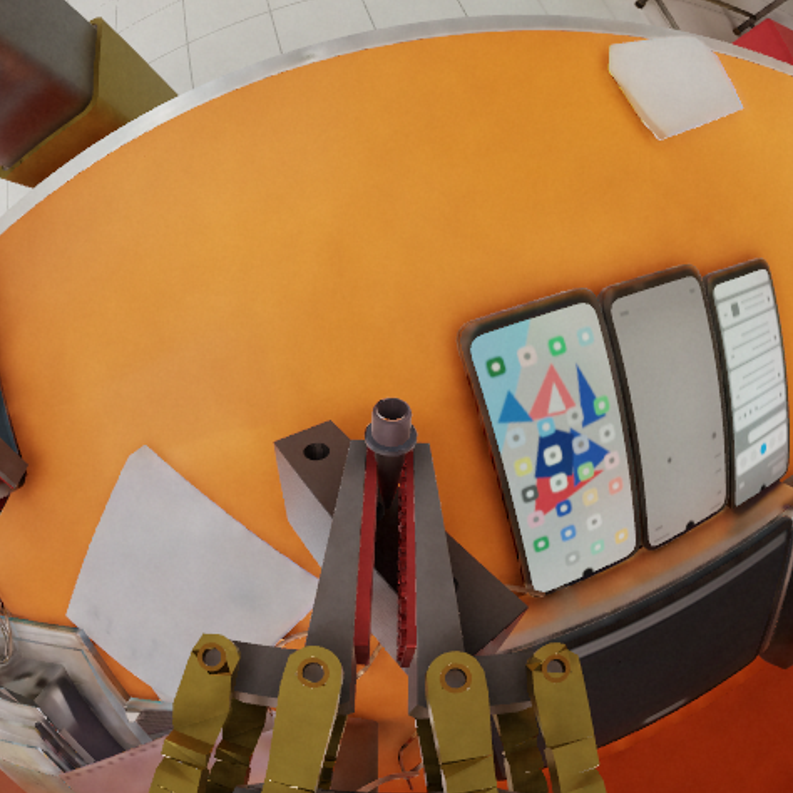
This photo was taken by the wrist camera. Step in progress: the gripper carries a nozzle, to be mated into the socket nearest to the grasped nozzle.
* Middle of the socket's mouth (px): (369, 511)
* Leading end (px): (387, 505)
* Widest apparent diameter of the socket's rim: 31 px
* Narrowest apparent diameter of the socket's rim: 23 px
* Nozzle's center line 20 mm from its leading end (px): (389, 466)
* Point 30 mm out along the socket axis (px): (371, 439)
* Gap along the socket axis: 2.5 mm
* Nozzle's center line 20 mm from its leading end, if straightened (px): (390, 460)
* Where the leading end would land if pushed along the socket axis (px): (387, 510)
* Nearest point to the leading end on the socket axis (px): (369, 506)

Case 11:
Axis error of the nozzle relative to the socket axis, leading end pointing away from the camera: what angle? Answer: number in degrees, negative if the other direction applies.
7
